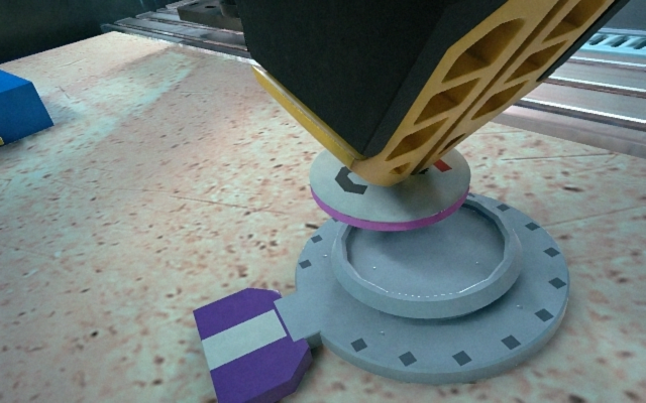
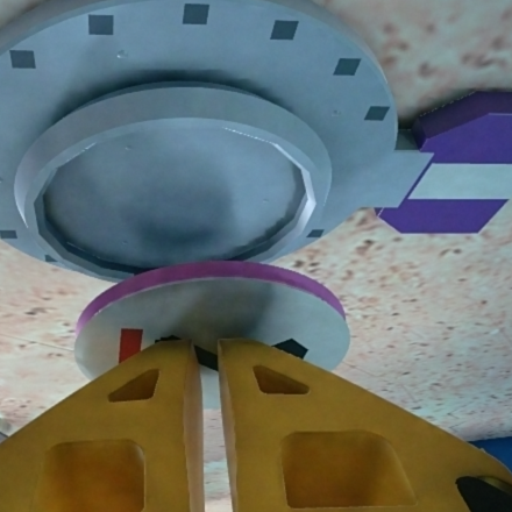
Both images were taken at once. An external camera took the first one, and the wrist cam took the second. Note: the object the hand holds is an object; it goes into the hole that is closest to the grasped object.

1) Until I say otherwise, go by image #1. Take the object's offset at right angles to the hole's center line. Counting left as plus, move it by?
-7.8 mm
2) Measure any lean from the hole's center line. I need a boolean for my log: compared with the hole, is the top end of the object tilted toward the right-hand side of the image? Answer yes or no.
yes
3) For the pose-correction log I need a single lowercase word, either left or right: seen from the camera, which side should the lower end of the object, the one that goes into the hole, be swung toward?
right
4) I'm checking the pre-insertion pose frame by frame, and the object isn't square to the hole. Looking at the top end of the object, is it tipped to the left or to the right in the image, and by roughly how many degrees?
To the right, about 5°
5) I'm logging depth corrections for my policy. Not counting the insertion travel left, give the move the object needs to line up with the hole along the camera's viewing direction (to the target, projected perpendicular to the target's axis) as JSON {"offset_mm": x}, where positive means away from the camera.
{"offset_mm": -3.7}
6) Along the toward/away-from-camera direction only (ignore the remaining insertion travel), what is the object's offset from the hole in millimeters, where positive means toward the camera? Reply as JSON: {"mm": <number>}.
{"mm": -3.7}
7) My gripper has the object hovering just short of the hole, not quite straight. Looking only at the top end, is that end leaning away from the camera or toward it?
Toward the camera.
